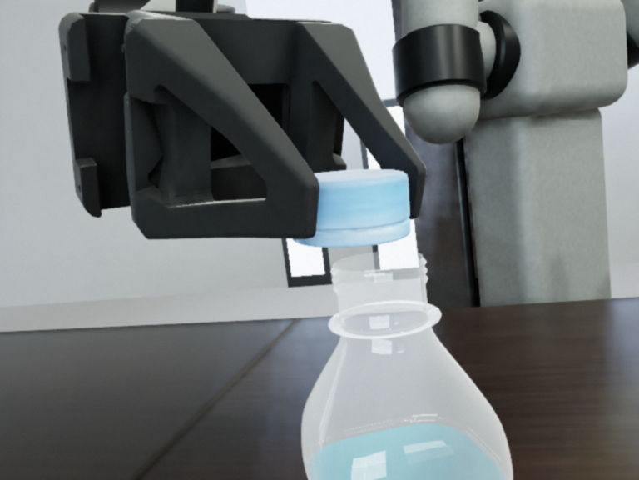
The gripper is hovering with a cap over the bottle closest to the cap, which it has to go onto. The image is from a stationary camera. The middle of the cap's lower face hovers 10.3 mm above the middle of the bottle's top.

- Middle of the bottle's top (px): x=377, y=262
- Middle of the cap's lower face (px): x=351, y=235
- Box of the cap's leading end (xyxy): [292, 224, 410, 248]
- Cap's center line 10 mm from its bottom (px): x=348, y=196
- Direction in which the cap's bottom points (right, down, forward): [0.07, 0.98, 0.20]
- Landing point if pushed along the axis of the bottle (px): x=355, y=273
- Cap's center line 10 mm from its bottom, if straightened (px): x=346, y=196
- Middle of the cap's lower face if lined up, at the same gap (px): x=373, y=226
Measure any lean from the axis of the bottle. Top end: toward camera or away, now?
toward
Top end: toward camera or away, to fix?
away
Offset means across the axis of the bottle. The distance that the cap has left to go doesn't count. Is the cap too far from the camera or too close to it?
Too close to the camera, by 12.0 mm.
